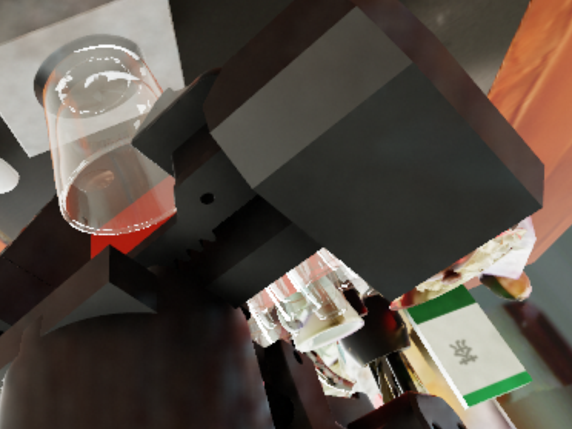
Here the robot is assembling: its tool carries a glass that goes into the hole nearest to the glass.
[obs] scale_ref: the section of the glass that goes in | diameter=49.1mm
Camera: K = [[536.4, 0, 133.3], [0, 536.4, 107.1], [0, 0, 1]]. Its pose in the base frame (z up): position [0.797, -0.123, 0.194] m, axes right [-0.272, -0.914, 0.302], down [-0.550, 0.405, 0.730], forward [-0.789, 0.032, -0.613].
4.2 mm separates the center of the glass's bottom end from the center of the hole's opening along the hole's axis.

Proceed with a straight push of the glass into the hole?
No. Tilt the glass's rear end 5 degrees farther from the camera, pivoting on its leading end. Then push it straight in.
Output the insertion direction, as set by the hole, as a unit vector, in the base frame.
[0.00, 0.00, -1.00]
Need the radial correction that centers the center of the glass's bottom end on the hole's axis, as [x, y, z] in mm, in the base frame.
[-0.3, 0.5, 0.0]
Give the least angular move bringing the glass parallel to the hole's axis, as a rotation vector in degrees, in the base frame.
[-2, -5, 0]
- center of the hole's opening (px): (91, 79)
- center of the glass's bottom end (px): (94, 85)
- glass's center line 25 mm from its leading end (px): (110, 125)
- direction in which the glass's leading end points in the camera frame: [-0.31, -0.67, 0.67]
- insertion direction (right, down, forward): [-0.30, -0.73, 0.61]
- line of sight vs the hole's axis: 48 degrees
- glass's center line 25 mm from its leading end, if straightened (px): (110, 129)
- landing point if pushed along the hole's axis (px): (92, 78)
